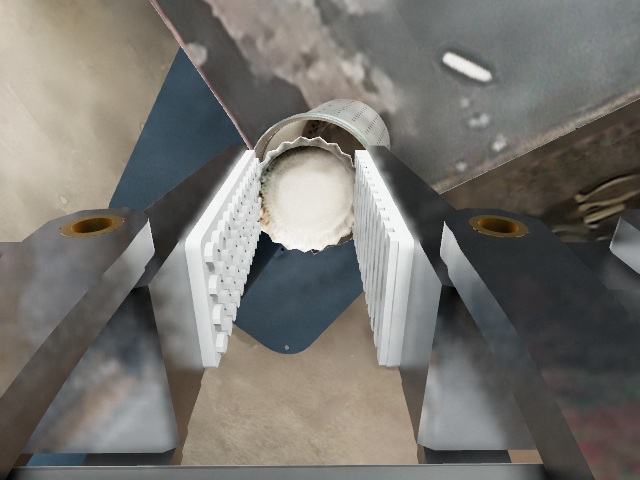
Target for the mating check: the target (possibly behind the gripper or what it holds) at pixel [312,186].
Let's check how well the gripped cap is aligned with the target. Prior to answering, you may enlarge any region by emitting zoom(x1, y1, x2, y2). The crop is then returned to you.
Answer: zoom(190, 40, 450, 300)
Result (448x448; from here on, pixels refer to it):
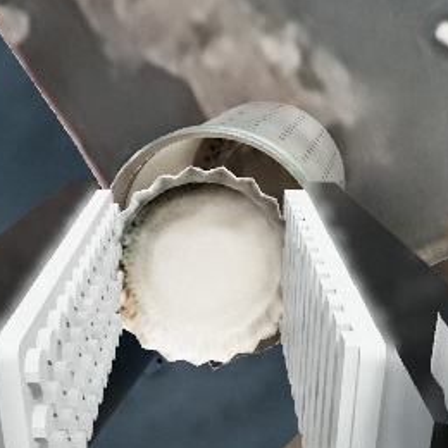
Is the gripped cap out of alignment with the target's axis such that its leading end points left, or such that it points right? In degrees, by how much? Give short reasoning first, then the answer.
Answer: Leading end at (202, 261)
10 mm back along its center line: (200, 278)
If it were straight, that would be at (184, 283)
The difference has a component of 16.3 px right
At about 6.96 px/mm, that's 16.3 / 6.96 = 2.3 mm
Its tail end leans asin(2.3 / 10) = 13° that way, so its leading end points left
So: 13° left
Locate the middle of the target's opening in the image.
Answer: (210, 251)
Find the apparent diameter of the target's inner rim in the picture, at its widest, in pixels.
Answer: 231
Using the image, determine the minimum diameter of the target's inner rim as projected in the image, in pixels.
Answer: 214
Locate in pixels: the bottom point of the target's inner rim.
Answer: (211, 355)
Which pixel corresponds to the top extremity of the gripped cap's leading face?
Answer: (200, 176)
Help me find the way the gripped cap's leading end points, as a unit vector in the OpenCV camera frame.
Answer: [-0.01, -0.35, 0.94]
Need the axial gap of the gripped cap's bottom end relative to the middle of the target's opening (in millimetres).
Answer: 5.5
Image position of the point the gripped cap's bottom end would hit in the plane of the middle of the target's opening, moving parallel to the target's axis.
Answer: (210, 251)
